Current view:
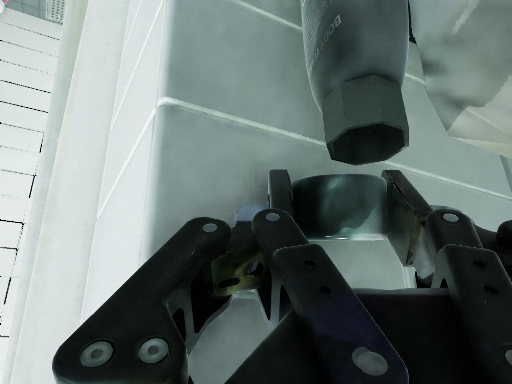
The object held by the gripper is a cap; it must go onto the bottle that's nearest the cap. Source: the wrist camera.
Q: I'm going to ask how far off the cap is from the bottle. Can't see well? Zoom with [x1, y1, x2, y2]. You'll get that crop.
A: [180, 50, 440, 310]
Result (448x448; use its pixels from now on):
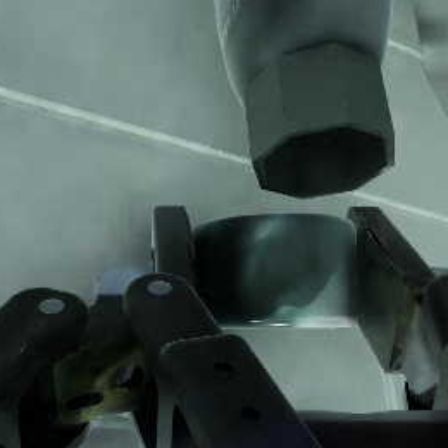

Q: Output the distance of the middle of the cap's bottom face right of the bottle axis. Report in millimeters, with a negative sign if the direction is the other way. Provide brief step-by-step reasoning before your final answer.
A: Leading end at [271, 223], bottle at [324, 164]
Gap along the axis ≈ 9.1 mm
Pushed straight on, it lands at [267, 188]
Its miss has a component of 59.7 px left
Scale that way ≈ 4.62 px/mm
Offset = 59.7 / 4.62 = 12.9 mm
So: -12.9

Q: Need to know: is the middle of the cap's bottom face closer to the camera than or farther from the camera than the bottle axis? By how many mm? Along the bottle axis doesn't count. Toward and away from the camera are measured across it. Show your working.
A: Leading end at [271, 223], bottle at [324, 164]
Gap along the axis ≈ 9.1 mm
Pushed straight on, it lands at [267, 188]
Its miss has a component of 14.4 px farther from the camera
Scale that way ≈ 2.19 px/mm
Offset = 14.4 / 2.19 = 6.6 mm
So: Farther, 6.6 mm

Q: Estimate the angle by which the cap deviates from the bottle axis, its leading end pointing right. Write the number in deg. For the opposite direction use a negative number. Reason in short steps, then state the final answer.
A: Leading end at [271, 223]
20 mm back along its center line: [274, 312]
If it were straight, that would be at [282, 307]
The difference has a component of 9.8 px left
At about 4.7 px/mm, that's 9.8 / 4.7 = 2.1 mm
Its rear end leans asin(2.1 / 20) = 6° that way, so its leading end points right
So: 6

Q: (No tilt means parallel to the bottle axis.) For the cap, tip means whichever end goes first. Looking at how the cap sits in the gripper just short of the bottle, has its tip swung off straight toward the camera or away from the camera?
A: Its tip has swung 18° toward the camera.
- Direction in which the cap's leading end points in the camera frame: [-0.01, -0.99, 0.10]
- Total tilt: 19 degrees
